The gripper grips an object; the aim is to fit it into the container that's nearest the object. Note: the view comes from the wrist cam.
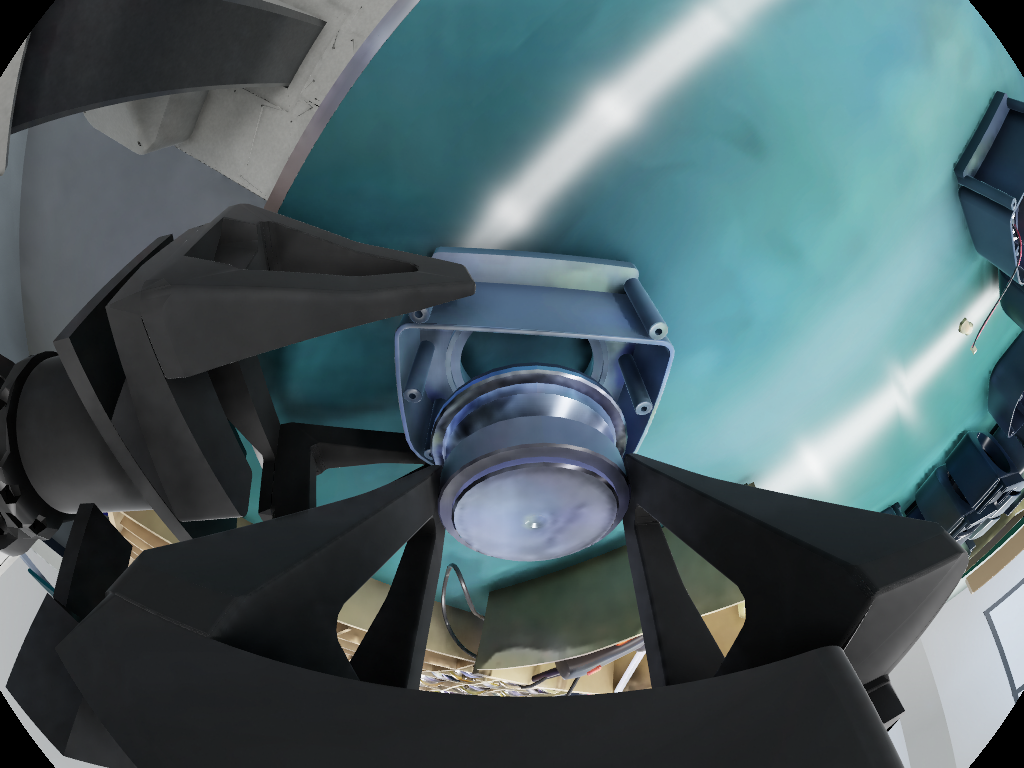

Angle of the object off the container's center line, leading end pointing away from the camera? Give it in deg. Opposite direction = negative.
+2.1
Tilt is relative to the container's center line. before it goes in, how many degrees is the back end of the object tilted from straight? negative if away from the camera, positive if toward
+2.1°
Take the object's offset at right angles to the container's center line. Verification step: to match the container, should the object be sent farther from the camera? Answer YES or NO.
YES
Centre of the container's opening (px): (529, 415)
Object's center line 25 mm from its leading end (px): (535, 517)
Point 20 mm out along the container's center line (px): (532, 465)
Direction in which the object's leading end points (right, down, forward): [-0.03, -0.58, 0.81]
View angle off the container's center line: 42.4 degrees
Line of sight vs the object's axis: 44.2 degrees
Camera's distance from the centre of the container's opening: 12.5 cm
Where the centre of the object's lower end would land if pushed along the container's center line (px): (527, 408)
